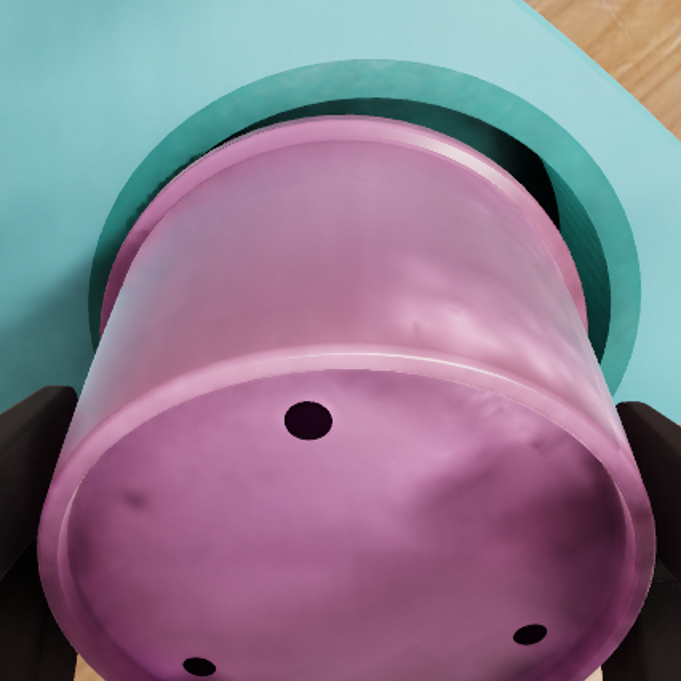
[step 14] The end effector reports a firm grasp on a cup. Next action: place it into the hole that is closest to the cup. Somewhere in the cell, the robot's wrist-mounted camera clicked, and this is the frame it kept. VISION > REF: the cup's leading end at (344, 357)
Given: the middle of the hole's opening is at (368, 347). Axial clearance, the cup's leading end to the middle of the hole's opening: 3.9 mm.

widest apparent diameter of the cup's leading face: 473 px
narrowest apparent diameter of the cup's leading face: 415 px
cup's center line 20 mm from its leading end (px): (345, 458)
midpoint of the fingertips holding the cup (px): (345, 441)
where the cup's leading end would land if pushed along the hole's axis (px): (343, 340)
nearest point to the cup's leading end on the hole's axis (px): (370, 364)
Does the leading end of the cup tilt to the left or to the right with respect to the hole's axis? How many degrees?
0 deg
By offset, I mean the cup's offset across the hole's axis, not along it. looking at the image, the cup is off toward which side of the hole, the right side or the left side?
the left side
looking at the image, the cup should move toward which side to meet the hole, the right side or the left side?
the right side
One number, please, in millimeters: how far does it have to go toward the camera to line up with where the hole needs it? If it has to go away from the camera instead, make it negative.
-1.3 mm
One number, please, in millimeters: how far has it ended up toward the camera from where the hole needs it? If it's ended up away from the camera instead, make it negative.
+1.3 mm
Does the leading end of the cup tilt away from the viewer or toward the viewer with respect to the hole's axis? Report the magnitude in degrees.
4 deg away
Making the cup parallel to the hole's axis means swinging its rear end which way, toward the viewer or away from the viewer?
away
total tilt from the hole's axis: 4 deg
